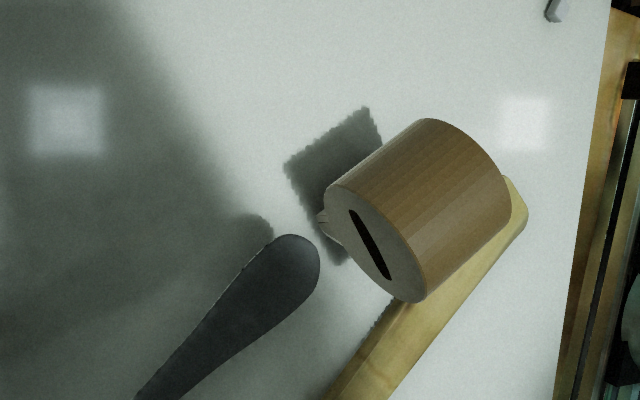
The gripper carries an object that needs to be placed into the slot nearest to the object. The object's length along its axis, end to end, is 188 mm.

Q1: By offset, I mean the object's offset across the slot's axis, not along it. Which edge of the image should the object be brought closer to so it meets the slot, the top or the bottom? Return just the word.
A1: bottom

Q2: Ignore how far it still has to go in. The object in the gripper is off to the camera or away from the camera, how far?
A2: Away from the camera, 1.9 mm.

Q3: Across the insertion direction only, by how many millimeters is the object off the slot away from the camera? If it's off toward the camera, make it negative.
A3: +1.9 mm

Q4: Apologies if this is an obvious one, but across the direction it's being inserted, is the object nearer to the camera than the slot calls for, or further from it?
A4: further

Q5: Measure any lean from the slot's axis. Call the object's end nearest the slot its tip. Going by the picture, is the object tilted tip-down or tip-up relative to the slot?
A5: tip-up

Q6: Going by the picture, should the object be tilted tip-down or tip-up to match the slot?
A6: tip-down

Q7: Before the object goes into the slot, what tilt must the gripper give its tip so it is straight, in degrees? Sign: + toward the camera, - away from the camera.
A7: +6°

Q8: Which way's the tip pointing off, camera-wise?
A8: Away from the camera.
